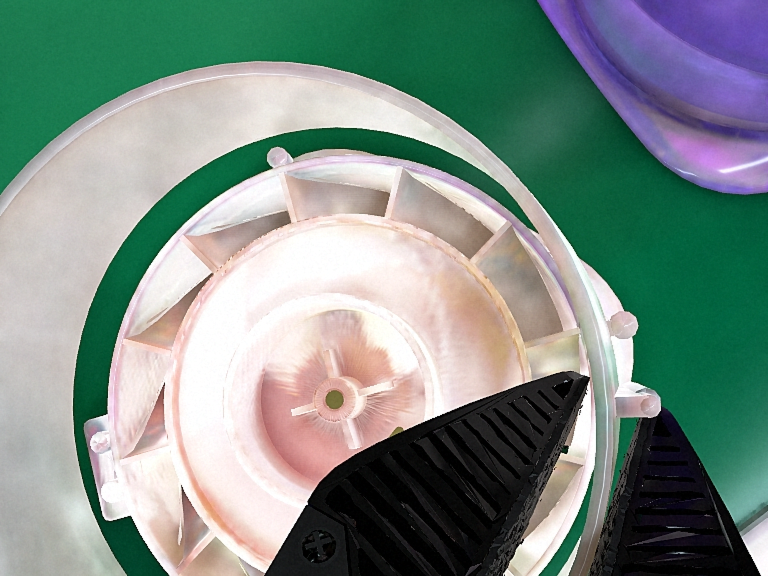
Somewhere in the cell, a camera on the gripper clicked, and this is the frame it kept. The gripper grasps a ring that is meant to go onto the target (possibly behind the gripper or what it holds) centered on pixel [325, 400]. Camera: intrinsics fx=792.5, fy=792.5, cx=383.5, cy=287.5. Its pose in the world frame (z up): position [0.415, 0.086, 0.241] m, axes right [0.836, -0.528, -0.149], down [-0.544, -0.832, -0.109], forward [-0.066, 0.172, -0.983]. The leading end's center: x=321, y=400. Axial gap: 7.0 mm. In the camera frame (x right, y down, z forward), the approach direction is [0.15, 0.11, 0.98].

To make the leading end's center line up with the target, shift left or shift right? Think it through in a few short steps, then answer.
Leading end at x=321, y=400, target at x=325, y=400
Gap along the axis ≈ 7.0 mm
Pushed straight on, it lands at x=328, y=399
Its miss has a component of 2.6 px right
Scale that way ≈ 4.27 px/mm
Offset = 2.6 / 4.27 = 0.6 mm
Answer: Left
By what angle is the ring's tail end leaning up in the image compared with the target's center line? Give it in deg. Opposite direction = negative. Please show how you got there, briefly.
Leading end at x=321, y=400
30 mm back along its center line: x=274, y=409
If it were straight, that would be at x=284, y=404
The difference has a component of 4.2 px down in the image
At about 5.51 px/mm, that's 4.2 / 5.51 = 0.8 mm
Its tail end leans asin(0.8 / 30) = 2° that way, so its leading end points up in the image
Answer: -2
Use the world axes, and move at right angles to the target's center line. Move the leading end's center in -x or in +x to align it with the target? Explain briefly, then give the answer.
Move right ≈ -0.6 mm, along [0.85, -0.53, 0.00]
Move down in the image ≈ 0.4 mm, along [-0.53, -0.85, 0.00]
x: -0.6 × 0.85 + 0.4 × -0.53 = -0.7 mm
Answer: -x
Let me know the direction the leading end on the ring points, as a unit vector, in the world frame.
[0.07, -0.01, -1.00]
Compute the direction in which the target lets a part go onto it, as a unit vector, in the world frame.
[0.00, 0.00, -1.00]
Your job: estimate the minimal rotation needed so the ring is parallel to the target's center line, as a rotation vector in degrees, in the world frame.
[1, 4, 0]
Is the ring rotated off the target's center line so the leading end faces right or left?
Right
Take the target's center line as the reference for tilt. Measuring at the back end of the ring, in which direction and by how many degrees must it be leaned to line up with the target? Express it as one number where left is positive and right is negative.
-4°
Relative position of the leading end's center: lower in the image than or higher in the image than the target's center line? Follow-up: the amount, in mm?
Higher, 0.4 mm
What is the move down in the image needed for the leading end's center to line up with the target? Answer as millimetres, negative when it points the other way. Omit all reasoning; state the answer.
0.4
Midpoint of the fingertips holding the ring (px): x=613, y=401
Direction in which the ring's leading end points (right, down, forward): [0.21, 0.08, 0.97]
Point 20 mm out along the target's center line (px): x=304, y=403
